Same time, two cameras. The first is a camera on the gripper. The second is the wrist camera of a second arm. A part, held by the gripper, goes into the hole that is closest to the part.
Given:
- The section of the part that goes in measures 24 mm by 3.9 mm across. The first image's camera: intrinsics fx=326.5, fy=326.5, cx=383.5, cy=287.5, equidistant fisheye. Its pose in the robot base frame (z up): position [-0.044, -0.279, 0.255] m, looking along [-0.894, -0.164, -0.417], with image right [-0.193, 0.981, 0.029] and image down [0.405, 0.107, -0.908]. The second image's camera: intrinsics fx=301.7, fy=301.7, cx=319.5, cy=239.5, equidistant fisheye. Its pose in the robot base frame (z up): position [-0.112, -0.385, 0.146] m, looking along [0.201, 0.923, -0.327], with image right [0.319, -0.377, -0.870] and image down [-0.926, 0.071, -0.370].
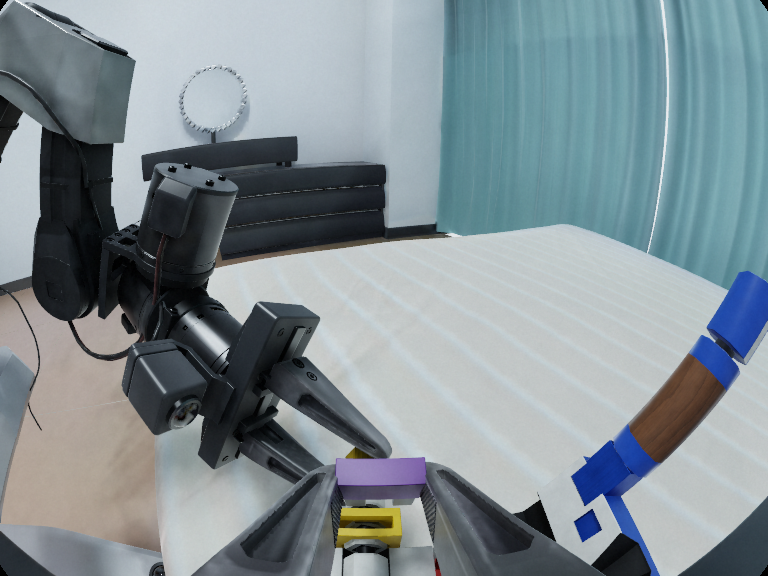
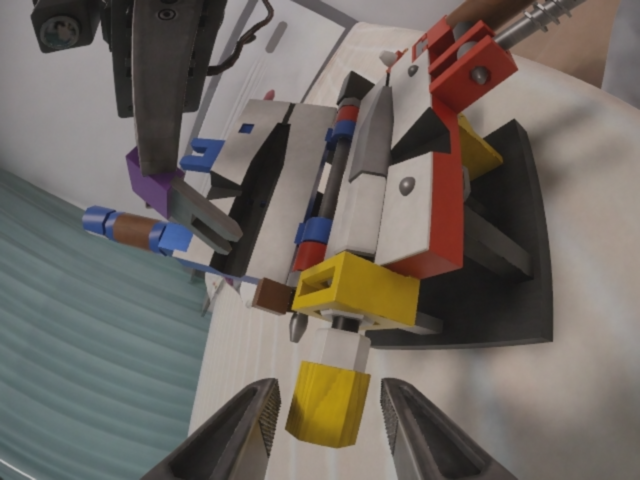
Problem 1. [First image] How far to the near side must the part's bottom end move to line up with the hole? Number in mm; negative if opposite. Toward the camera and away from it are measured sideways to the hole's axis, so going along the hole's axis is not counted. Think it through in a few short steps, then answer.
The first image: leading end at (378,502), hole at (365,522)
The second image: leading end at (234,245), hole at (314,283)
Let g be the gap along the axis, d the offset away from the first image's camera, and s the offset to the right in the first image
s ≈ 5.5 mm
In the first image it looks 7.7 mm out along the axis: 0.41 g + 0.91 d - 0.04 s = 7.7
In the second image it looks 27.9 mm out along the axis: 0.93 g - 0.1 d + 0.35 s = 27.9
Solving: g = 27.5 mm, d = -3.7 mm
=> -3.7
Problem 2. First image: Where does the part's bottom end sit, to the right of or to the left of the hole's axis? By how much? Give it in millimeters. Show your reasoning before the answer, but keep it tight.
Leading end at (378,502), hole at (365,522)
Gap along the axis ≈ 27.5 mm
Pushed straight in, it lands at (377,529)
Its miss has a component of 12.6 px right
Scale that way ≈ 2.28 px/mm
Offset = 12.6 / 2.28 = 5.5 mm
=> 5.5 mm right
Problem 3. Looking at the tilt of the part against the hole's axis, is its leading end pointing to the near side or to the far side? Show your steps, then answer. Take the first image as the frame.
Leading end at (378,502)
30 mm back along its center line: (380,483)
If it were straight, that would be at (380,459)
The difference has a component of 21.9 px to the near side
At about 2.64 px/mm, that's 21.9 / 2.64 = 8.3 mm
Its back end leans asin(8.3 / 30) = 16° that way, so its leading end points to the far side
=> Far side
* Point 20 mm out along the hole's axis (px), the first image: (364,503)
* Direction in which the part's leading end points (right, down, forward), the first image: [-0.03, 0.76, 0.65]
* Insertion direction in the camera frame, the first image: [-0.03, 0.91, 0.42]
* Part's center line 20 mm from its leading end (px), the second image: (185,207)
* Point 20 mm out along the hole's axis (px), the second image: (256,261)
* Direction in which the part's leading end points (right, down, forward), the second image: [0.77, 0.60, 0.21]
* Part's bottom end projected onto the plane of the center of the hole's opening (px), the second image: (310,275)
